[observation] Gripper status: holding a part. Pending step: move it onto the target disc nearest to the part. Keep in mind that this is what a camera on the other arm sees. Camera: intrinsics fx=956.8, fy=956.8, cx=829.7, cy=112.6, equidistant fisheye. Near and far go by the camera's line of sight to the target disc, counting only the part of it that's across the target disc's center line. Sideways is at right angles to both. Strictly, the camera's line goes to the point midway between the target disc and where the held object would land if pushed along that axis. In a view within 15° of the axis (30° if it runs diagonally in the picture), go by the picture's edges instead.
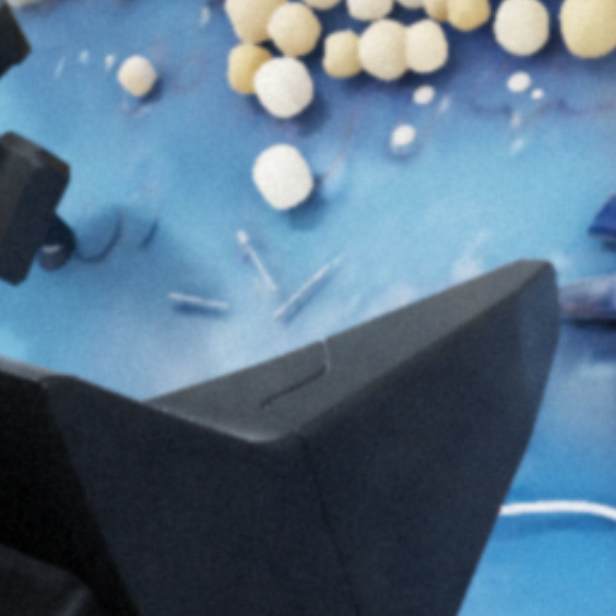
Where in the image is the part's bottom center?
(56, 237)
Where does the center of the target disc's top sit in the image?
(54, 246)
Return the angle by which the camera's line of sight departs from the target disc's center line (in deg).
50
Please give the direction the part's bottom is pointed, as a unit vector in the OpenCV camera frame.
[-0.01, 0.68, 0.73]
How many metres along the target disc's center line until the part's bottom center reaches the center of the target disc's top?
0.0043 m
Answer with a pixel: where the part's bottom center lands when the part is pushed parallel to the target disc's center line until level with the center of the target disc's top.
(60, 241)
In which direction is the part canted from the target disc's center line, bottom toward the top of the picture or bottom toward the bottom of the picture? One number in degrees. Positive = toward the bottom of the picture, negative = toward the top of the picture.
6
